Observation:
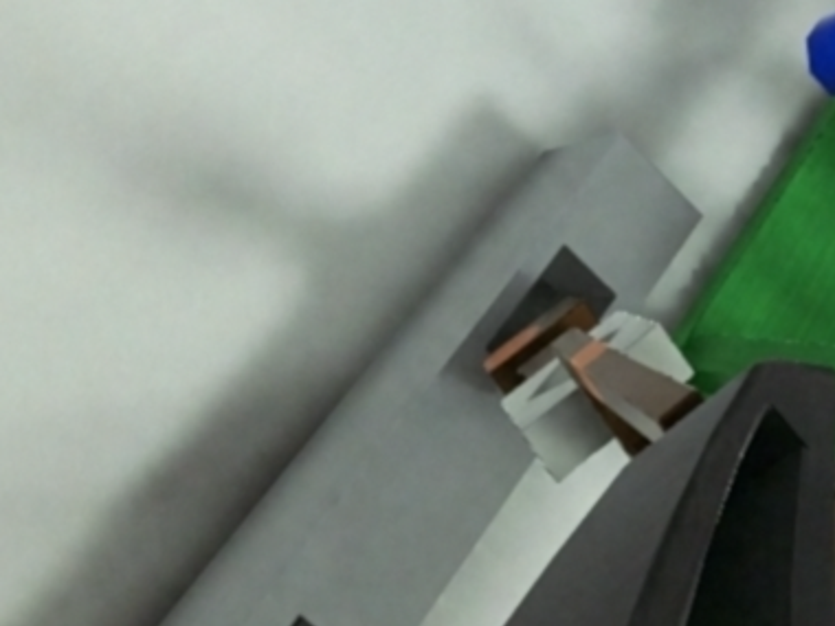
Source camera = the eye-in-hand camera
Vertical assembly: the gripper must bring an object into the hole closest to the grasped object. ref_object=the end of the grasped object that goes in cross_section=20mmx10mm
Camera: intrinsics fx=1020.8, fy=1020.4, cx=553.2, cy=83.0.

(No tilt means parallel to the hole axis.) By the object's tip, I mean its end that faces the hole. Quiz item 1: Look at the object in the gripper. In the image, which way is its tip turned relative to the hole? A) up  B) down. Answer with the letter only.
A
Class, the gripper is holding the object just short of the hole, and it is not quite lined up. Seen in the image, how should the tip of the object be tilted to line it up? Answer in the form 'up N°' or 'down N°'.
down 4°
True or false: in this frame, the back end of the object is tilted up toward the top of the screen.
False
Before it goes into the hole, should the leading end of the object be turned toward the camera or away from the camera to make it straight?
toward
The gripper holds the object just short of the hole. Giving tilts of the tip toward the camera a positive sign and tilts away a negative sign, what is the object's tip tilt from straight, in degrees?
-17°
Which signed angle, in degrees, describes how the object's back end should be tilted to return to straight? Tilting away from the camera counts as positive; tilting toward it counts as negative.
+17°
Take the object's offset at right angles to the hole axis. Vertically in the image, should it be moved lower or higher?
Higher
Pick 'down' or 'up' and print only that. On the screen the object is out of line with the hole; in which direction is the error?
down
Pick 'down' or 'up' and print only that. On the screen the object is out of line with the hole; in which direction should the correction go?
up
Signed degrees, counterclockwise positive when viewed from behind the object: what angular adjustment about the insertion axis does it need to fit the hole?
+13
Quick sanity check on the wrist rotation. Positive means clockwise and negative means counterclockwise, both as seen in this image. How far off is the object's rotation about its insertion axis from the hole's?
13°
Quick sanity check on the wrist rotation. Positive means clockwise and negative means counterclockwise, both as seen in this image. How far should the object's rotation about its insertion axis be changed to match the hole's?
-13°
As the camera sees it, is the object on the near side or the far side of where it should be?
the near side
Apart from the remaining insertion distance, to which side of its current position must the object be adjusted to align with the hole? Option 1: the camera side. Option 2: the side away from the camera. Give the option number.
2
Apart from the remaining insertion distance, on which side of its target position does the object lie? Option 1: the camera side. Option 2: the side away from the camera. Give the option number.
1
